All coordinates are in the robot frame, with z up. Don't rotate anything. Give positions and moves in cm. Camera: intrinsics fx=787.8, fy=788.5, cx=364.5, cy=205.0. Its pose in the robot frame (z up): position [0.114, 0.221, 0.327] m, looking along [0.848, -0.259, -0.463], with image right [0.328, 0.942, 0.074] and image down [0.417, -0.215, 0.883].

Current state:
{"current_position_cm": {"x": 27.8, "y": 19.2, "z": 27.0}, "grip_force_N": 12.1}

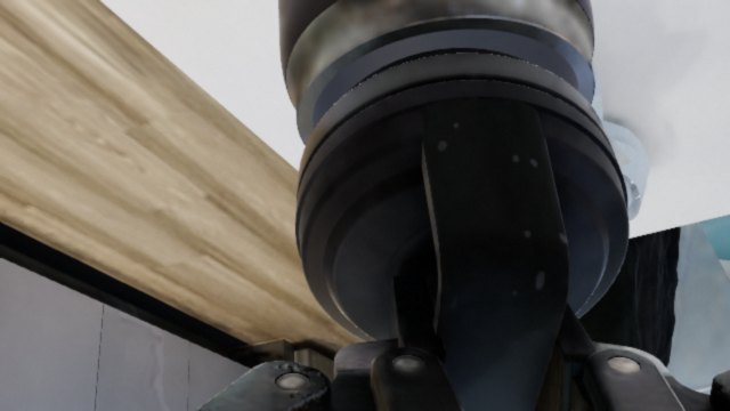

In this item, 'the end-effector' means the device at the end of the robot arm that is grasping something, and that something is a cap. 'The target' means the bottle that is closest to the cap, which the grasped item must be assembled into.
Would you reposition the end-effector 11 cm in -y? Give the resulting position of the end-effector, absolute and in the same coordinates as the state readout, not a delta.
{"x": 27.8, "y": 8.2, "z": 27.0}

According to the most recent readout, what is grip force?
12.1 N

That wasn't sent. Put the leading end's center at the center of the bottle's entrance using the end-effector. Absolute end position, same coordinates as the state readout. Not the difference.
{"x": 27.8, "y": 19.3, "z": 25.5}
